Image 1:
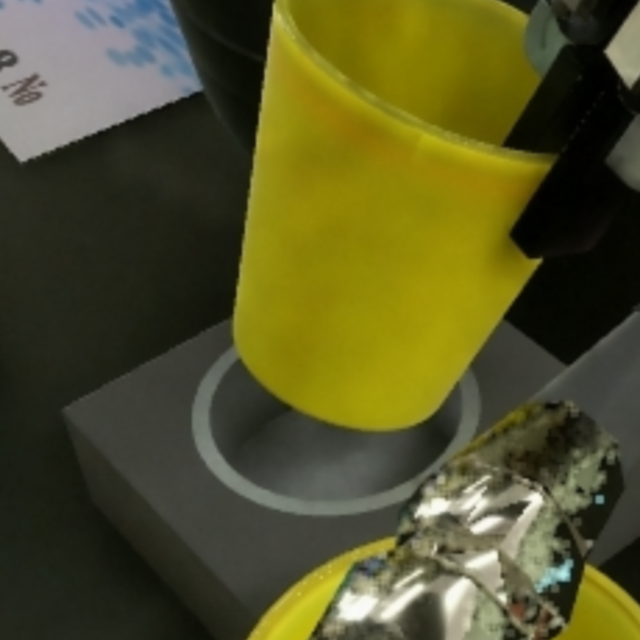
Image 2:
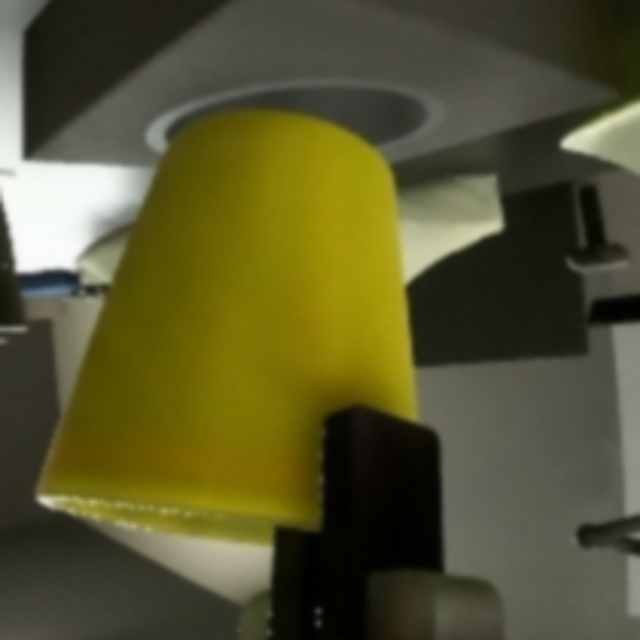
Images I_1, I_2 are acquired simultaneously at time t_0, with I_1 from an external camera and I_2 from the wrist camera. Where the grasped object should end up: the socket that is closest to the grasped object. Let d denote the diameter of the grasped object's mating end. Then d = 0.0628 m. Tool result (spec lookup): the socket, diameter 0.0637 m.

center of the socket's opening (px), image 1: (336, 405)
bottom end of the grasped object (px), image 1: (339, 358)
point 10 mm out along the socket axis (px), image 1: (332, 376)
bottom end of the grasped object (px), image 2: (278, 175)
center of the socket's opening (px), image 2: (297, 129)
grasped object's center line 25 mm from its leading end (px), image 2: (264, 270)
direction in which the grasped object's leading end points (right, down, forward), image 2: [0.09, -0.91, 0.40]
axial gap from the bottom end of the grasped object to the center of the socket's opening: 11.0 mm
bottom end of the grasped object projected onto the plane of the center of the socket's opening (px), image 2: (274, 131)
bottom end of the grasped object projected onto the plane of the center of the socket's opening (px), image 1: (343, 390)
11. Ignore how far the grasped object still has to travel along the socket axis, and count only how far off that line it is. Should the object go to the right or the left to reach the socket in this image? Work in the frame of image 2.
The right
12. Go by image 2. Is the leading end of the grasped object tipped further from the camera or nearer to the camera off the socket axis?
further
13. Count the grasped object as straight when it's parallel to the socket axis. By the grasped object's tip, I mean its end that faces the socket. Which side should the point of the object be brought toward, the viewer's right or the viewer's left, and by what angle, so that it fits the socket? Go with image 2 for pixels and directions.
The viewer's left, 11°
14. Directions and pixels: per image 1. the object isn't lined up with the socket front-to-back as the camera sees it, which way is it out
back, away from the camera
